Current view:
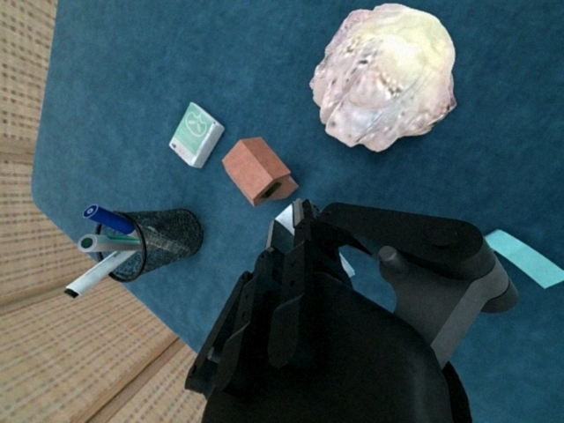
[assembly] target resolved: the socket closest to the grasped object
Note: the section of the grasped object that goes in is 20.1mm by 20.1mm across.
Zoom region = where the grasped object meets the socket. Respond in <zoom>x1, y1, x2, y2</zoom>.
<zoom>230, 150, 330, 250</zoom>
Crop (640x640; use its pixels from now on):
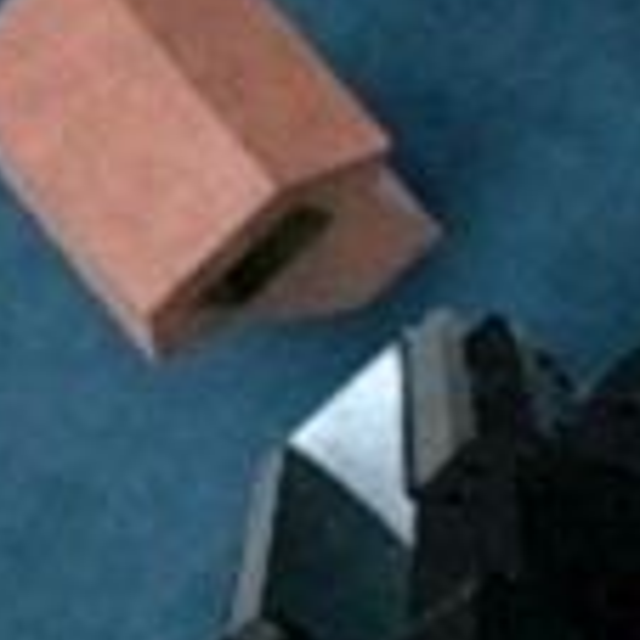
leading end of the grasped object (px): (361, 371)
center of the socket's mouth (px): (268, 259)
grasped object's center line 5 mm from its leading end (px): (385, 399)
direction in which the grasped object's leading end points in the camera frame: [-0.63, -0.77, 0.13]
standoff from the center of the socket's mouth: 22 mm
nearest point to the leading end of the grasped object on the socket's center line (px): (366, 377)
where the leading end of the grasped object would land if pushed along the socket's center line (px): (258, 246)

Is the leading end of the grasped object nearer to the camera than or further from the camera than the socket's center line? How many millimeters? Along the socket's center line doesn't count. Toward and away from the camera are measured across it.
Can't tell exactly from this view: somewhere between 12 mm nearer and 2 mm further. A closer look or another angle would help.

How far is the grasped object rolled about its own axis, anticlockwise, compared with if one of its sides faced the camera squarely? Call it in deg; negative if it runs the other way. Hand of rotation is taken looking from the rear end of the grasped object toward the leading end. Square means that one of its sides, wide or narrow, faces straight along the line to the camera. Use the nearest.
+20
